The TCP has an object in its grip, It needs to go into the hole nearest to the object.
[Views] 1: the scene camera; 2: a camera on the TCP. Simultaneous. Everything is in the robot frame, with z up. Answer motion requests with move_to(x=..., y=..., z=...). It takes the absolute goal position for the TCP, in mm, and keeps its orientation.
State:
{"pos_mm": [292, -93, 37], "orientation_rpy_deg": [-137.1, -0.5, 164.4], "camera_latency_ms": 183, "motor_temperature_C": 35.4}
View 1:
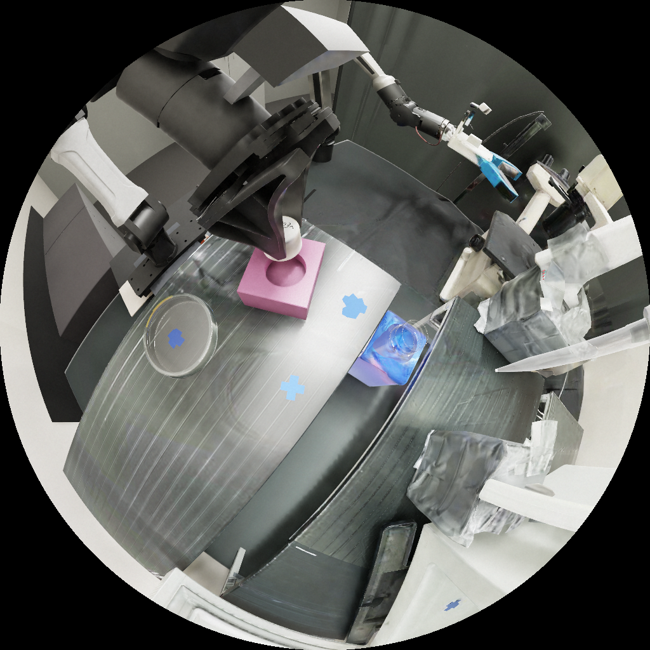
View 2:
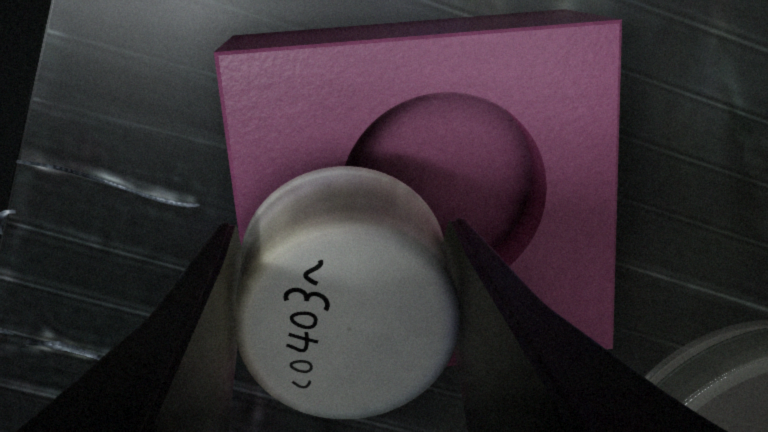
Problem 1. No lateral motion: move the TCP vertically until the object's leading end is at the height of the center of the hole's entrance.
move_to(x=292, y=-93, z=30)

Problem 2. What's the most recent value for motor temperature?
35.4 C
